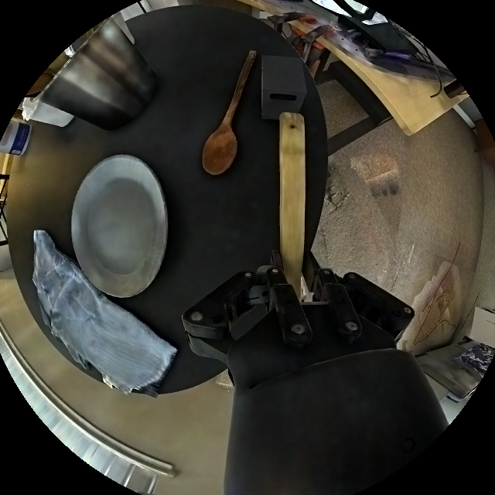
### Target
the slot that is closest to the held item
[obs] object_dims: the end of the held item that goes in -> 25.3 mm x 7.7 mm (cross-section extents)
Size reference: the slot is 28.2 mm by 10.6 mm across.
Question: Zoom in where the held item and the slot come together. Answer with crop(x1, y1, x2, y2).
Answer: crop(210, 60, 350, 200)
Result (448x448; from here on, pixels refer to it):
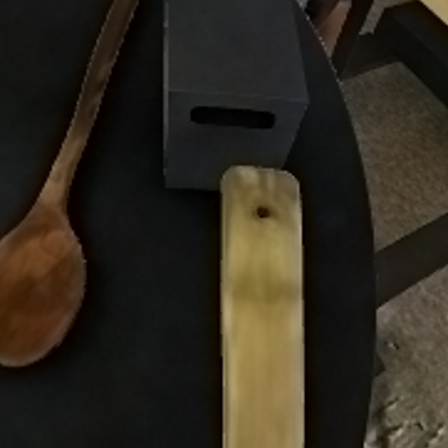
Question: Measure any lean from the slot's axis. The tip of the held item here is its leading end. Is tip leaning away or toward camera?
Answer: away
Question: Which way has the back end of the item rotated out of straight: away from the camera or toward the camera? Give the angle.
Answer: Toward the camera, 4.1°
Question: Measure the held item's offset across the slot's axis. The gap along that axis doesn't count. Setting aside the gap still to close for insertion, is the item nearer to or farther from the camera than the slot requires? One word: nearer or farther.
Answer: farther
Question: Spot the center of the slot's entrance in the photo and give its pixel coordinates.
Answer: [233, 117]
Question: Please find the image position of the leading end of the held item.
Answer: [260, 171]
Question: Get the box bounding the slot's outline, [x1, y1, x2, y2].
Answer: [189, 106, 276, 128]
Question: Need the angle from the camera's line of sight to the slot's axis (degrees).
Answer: 51.5°
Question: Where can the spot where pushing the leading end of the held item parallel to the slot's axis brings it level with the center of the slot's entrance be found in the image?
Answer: [256, 125]
